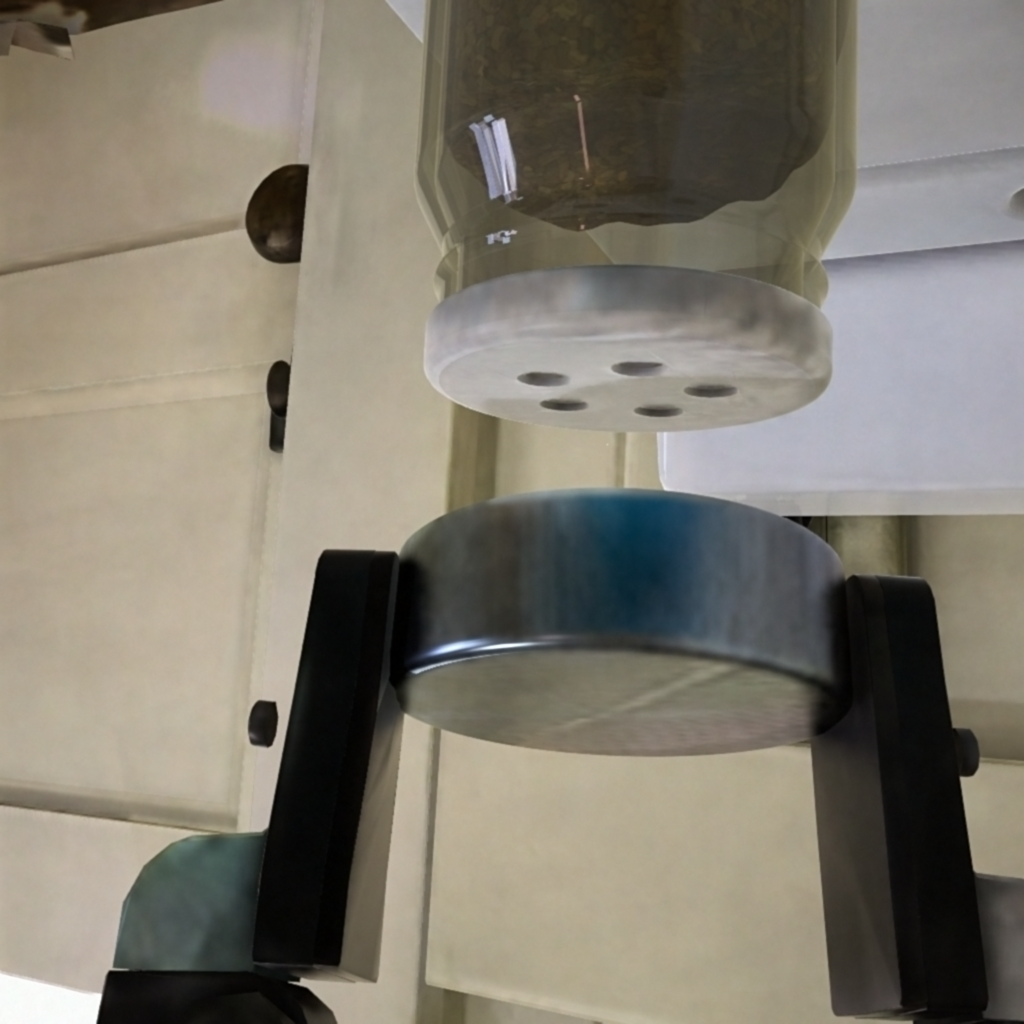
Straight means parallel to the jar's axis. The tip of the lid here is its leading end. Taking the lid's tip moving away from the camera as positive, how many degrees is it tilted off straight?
15°
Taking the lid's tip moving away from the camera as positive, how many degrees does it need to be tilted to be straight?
-15°
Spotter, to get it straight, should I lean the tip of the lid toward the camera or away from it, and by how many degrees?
Toward the camera, 15°
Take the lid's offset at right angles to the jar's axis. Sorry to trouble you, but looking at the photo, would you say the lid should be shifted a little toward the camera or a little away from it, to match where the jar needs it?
toward
